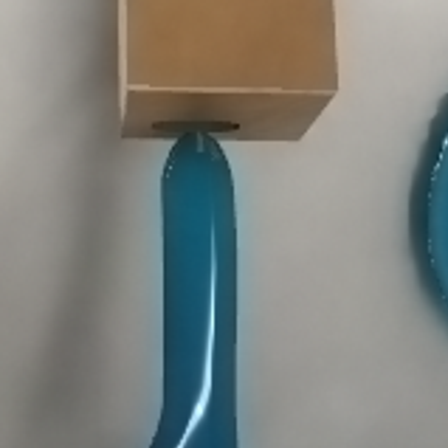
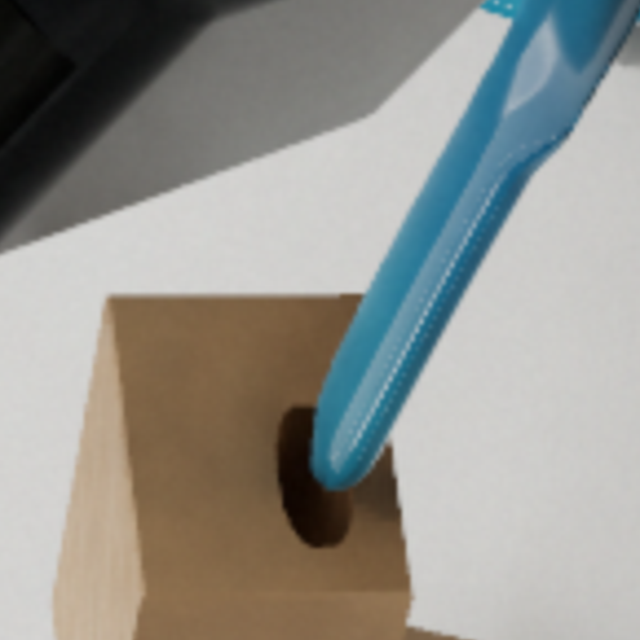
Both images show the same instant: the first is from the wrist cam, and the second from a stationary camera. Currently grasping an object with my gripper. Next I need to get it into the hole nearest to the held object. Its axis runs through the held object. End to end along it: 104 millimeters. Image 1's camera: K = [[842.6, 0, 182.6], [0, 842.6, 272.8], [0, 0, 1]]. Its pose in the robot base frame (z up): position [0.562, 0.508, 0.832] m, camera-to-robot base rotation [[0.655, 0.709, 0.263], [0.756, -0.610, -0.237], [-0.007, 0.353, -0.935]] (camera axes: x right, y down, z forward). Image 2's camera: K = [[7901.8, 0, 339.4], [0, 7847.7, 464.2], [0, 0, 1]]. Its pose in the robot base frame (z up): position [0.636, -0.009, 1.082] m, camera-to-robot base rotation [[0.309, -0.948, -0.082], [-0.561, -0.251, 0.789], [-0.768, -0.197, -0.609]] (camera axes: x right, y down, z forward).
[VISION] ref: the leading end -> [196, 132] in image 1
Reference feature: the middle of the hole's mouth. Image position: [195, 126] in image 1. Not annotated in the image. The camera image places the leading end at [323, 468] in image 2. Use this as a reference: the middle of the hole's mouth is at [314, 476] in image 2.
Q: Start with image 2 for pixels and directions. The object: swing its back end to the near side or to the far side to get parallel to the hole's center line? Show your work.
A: If it were straight, the object would be seen about 38° from end-on
It's seen about 43° from end-on
Its back end leans 43 - 38 = 5° to the far side, so its leading end points to the near side
Answer: Near side

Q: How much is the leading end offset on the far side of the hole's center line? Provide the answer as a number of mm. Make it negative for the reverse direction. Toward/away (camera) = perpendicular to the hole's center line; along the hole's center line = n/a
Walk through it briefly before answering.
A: Image 2: leading end at [323, 468], hole at [314, 476]
Image 1: leading end at [196, 132], hole at [195, 126]
Let g be the gap along the axis, d the offset away from image 2's camera, and s the offset to the right in image 2
s ≈ 0.6 mm
In image 2 it looks 0.7 mm out along the axis: 0.61 g + 0.79 d = 0.7
In image 1 it looks 0.9 mm out along the axis: 0.94 g + 0.13 d + 0.3 s = 0.9
Solving: g = 0.7 mm, d = 0.3 mm
Answer: 0.3

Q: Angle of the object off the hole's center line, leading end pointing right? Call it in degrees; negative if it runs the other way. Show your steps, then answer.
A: Leading end at [323, 468]
50 mm back along its center line: [534, 74]
If it were straight, that would be at [409, 73]
The difference has a component of 123.2 px right
At about 13.28 px/mm, that's 123.2 / 13.28 = 9.3 mm
Its back end leans asin(9.3 / 50) = 11° that way, so its leading end points left
Answer: -11
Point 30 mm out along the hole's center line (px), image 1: [200, 313]
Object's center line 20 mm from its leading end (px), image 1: [198, 257]
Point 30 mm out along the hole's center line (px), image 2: [364, 245]
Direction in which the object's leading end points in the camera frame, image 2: [-0.32, 0.60, 0.73]
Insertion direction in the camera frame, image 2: [-0.13, 0.60, 0.79]
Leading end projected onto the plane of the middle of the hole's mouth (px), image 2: [321, 474]
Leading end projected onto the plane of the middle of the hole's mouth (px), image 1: [196, 127]

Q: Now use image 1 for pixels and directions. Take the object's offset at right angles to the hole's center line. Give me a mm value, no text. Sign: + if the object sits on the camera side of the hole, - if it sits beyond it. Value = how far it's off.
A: -0.7

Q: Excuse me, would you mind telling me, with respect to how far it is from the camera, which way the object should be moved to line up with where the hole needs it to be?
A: Nearer the camera
